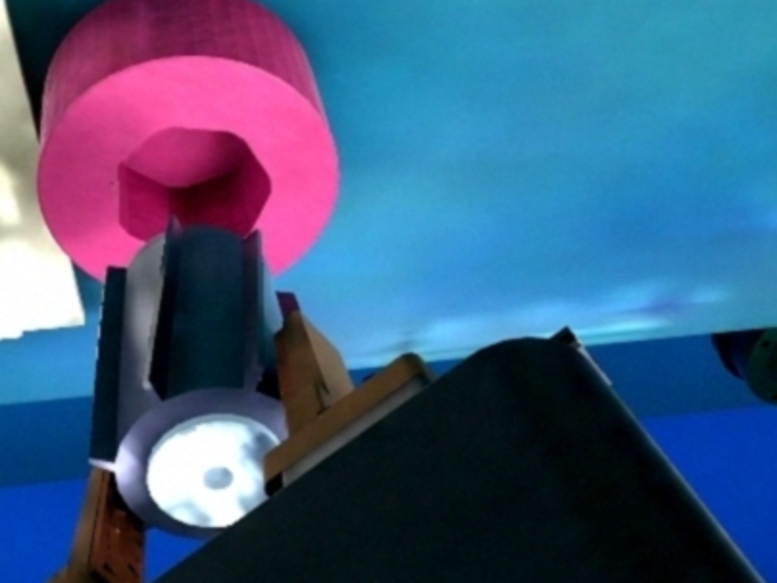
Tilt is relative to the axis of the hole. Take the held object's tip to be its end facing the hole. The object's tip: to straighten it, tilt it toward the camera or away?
Toward, by 13°.
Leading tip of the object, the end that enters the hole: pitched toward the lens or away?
Away
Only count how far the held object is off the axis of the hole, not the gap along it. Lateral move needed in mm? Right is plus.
1.3 mm
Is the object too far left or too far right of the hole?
left
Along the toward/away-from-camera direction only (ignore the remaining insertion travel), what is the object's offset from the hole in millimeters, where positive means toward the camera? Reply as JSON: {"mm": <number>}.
{"mm": 13.3}
